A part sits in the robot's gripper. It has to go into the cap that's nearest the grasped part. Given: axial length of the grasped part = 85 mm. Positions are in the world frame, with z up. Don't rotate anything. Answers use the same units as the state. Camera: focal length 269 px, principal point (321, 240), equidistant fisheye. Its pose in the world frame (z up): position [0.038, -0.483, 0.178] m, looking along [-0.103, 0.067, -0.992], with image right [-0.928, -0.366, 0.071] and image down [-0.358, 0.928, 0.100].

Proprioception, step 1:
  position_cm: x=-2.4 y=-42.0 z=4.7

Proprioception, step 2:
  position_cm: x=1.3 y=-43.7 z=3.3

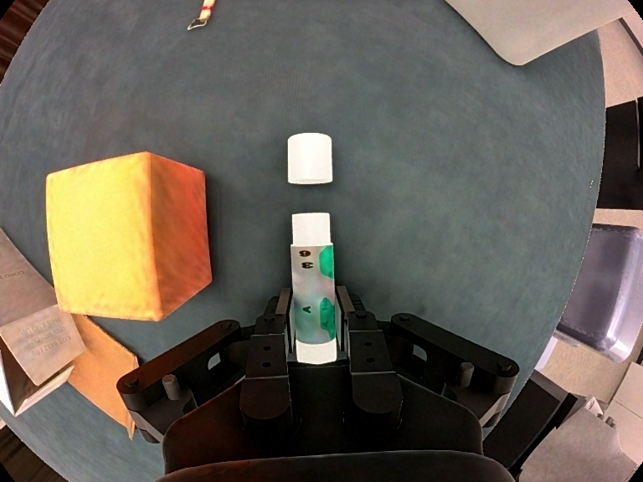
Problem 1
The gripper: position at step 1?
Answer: x=-2.4 y=-42.0 z=4.7
